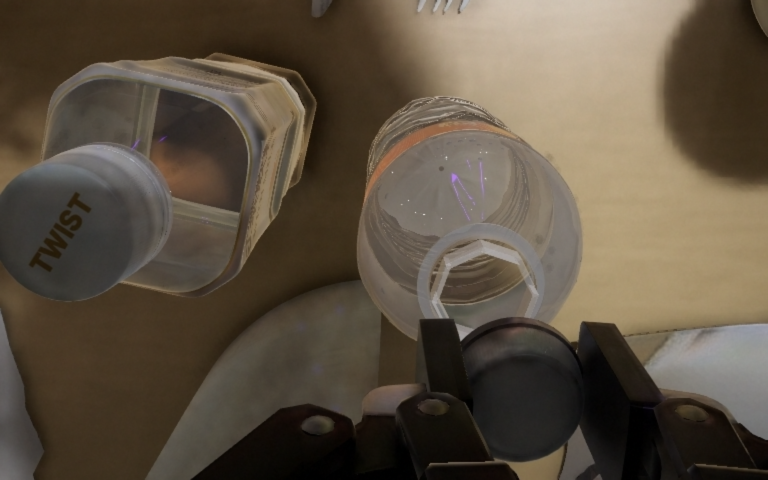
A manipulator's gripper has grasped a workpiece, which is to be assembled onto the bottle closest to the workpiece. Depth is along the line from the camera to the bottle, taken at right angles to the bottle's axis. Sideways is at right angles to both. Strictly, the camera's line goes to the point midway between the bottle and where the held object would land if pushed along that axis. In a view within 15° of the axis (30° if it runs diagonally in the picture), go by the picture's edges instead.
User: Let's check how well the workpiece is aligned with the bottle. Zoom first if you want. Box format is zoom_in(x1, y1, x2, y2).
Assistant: zoom_in(210, 100, 590, 480)
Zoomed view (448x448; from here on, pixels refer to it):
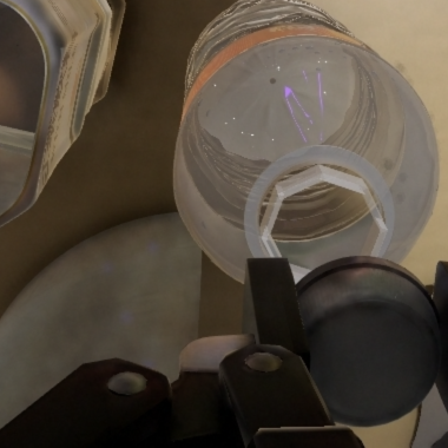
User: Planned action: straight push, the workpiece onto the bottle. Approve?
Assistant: No. Tilt the workpiece's back end 4.2° to the near side, pivoting on its leading end. Move the workpiece 14 mm to the near side. Then guide it straight on.
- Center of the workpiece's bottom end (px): (357, 331)
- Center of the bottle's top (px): (324, 234)
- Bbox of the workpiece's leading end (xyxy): [276, 256, 437, 403]
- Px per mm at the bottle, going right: 5.1
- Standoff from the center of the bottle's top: 17 mm
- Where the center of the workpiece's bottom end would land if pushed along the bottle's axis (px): (344, 296)
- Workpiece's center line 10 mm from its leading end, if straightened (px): (365, 355)
